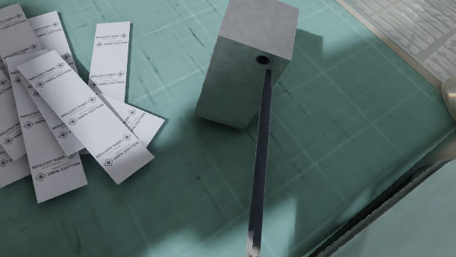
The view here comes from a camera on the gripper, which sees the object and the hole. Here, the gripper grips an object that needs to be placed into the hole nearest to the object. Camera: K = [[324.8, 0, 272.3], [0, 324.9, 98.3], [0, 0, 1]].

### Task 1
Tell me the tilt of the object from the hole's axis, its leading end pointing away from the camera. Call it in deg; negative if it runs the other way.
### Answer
-1
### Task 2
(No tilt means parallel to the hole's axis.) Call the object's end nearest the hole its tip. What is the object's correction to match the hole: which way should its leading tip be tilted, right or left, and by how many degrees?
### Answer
Right, 5 degrees
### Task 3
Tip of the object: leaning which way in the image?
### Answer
Left
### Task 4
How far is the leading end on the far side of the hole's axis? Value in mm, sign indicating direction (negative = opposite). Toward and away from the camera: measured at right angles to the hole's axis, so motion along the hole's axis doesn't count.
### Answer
3.2
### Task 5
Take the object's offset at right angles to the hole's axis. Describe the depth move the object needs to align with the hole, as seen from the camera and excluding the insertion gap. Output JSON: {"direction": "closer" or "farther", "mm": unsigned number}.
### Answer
{"direction": "closer", "mm": 3.2}
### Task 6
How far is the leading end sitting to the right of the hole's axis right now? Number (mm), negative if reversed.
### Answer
3.7
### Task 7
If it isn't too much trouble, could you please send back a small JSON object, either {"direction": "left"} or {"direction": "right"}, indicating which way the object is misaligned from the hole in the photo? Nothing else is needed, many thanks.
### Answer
{"direction": "right"}
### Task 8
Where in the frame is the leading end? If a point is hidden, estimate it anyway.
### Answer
(268, 70)
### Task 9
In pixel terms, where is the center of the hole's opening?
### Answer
(262, 60)
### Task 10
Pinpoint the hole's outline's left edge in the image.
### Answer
(256, 58)
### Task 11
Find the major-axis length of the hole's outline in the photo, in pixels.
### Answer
13 px
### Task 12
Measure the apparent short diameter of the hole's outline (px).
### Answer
8 px
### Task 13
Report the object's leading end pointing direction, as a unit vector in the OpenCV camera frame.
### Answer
[0.06, -0.85, 0.52]
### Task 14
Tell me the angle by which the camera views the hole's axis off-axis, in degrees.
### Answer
51°
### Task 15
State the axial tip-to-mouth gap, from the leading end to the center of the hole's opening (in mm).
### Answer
2.6 mm
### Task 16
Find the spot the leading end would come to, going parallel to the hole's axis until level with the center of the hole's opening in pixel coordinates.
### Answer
(269, 66)
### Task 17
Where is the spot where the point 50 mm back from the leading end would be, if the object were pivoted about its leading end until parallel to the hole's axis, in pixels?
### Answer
(247, 177)
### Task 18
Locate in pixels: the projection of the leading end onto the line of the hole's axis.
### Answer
(261, 64)
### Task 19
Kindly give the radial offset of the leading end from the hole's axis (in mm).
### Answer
4.9 mm
